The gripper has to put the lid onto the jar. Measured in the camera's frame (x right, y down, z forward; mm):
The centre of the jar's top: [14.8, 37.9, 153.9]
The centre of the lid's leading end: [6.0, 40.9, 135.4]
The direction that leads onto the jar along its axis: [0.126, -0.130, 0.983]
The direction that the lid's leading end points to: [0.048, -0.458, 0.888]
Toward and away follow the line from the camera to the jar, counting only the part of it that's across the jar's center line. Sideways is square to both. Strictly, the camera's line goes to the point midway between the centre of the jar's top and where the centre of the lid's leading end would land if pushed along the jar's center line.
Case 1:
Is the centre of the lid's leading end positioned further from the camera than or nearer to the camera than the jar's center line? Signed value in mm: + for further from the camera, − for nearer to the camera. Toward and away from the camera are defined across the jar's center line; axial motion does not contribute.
1.3
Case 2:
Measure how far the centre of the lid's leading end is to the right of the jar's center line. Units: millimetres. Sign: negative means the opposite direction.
-6.3
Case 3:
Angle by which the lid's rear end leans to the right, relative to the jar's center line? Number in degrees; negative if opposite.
6
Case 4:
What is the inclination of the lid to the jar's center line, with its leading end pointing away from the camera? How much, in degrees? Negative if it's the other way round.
-19
